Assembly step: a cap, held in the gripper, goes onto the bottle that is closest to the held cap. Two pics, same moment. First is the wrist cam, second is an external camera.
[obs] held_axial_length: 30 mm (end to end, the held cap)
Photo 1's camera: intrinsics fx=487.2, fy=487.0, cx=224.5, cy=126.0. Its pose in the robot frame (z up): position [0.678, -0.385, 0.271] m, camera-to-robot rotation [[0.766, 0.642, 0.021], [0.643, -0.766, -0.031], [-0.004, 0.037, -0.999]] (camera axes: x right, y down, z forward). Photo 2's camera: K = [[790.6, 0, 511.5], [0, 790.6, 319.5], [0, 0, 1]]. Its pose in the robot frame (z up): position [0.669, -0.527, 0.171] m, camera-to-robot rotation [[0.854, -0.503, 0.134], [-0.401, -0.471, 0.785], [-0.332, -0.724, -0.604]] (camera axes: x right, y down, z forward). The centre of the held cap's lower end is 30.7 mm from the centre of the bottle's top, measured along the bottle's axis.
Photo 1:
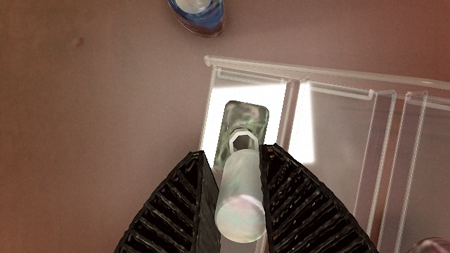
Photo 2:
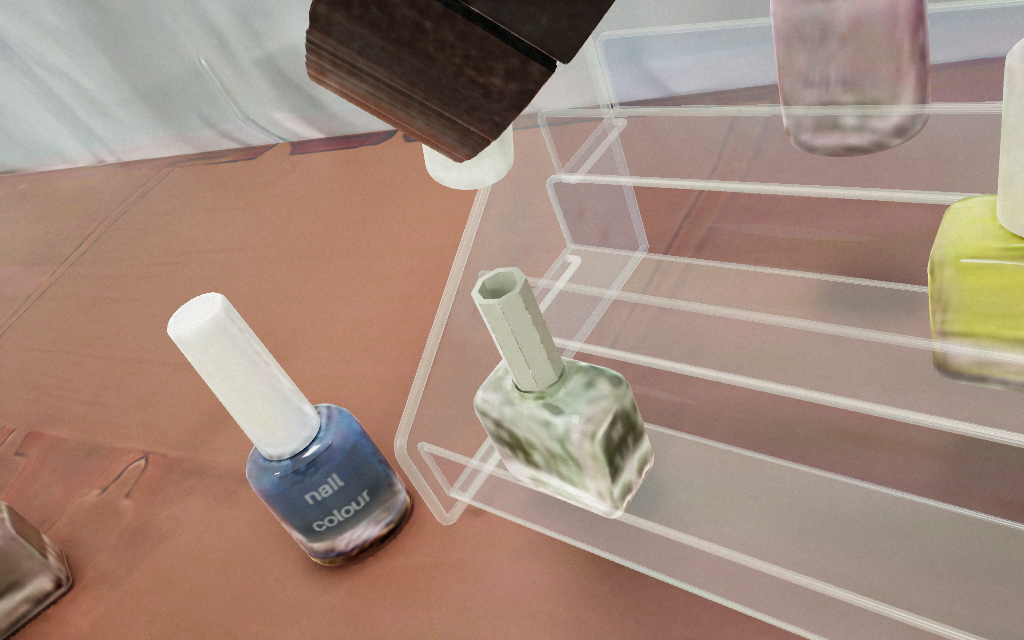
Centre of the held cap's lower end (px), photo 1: [248, 170]
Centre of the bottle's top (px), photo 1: [243, 145]
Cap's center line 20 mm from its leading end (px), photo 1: [244, 202]
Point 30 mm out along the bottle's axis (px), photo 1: [247, 152]
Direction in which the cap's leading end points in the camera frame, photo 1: [0.10, -0.39, 0.91]
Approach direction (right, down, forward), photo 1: [0.00, -0.04, 1.00]
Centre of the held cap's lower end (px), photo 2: [469, 158]
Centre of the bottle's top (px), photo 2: [498, 285]
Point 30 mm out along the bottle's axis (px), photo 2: [443, 164]
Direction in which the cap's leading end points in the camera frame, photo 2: [0.04, 0.59, 0.80]
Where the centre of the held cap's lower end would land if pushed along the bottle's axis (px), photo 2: [523, 284]
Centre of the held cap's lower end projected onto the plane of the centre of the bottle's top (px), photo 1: [244, 160]
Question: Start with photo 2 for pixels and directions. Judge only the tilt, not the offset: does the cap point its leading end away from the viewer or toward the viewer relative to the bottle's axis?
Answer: Away
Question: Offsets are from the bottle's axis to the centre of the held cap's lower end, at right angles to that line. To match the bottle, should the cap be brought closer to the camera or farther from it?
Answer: Farther
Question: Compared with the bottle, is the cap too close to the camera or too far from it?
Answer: Too close
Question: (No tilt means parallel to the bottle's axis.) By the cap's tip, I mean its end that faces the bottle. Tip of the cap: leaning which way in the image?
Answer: Left
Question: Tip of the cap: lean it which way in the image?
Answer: Right
